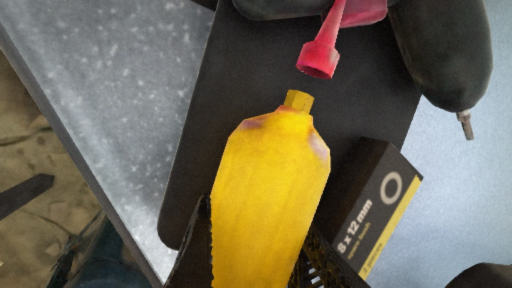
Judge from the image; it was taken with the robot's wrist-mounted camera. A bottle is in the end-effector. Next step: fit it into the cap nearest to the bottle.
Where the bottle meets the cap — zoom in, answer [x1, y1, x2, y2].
[220, 40, 370, 190]
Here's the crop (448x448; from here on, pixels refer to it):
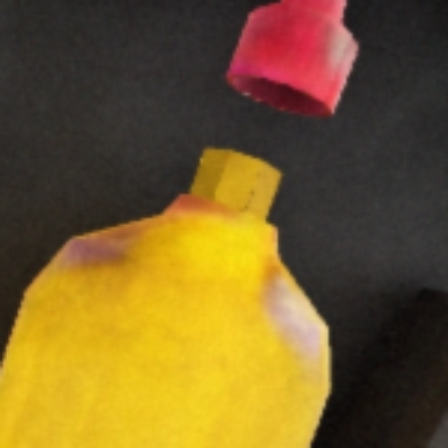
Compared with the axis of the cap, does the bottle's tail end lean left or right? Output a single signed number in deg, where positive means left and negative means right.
-3
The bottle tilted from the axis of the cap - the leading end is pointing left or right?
left
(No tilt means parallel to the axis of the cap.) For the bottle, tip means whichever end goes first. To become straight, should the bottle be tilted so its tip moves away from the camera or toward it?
It should be tilted so its tip moves toward the camera.
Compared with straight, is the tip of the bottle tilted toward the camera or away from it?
The tip is tilted 7° away from the camera.
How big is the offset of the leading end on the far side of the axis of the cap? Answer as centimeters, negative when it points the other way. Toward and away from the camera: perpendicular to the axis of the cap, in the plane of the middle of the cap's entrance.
0.19
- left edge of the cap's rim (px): (234, 78)
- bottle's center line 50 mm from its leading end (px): (150, 421)
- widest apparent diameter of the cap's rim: 96 px
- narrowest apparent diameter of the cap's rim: 23 px
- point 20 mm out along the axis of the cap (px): (234, 202)
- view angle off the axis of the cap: 77 degrees
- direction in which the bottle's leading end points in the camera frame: [0.33, -0.94, -0.03]
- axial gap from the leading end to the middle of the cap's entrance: 1.31 cm
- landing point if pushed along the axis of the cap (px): (270, 94)
